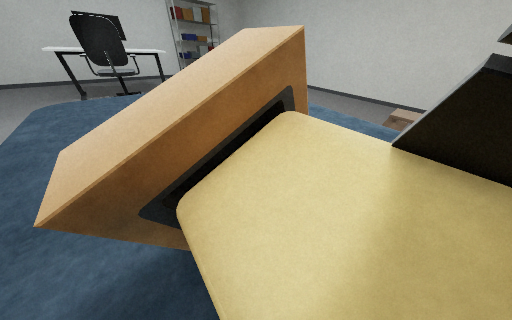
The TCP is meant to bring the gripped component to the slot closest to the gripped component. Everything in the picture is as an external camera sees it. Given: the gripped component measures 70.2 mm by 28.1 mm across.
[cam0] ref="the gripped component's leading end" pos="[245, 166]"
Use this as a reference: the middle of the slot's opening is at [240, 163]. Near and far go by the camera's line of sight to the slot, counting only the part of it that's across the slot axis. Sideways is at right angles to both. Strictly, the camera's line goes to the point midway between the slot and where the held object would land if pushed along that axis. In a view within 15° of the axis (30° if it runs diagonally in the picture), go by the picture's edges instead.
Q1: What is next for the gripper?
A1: Roll the gripped component 2° anticlockwise, as seen from its tail end. Then guide it straight in.
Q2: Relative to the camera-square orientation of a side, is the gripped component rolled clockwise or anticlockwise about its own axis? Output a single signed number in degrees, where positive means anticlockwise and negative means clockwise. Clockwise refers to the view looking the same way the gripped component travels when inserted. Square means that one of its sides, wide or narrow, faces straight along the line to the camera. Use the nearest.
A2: -12
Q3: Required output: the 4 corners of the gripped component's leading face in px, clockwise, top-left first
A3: [176, 199], [281, 110], [288, 146], [210, 219]
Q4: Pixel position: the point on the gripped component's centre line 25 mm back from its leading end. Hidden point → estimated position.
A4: [279, 195]
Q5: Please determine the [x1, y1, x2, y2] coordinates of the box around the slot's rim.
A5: [157, 97, 290, 222]
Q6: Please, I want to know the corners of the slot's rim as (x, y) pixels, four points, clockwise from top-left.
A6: [157, 203], [282, 97], [290, 139], [203, 222]
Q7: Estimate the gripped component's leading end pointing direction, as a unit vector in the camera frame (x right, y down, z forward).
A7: [-0.62, -0.47, 0.63]
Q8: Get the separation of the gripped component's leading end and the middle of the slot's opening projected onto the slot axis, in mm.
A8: 3
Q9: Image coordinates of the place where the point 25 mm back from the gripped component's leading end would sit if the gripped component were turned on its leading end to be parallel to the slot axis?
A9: [278, 197]
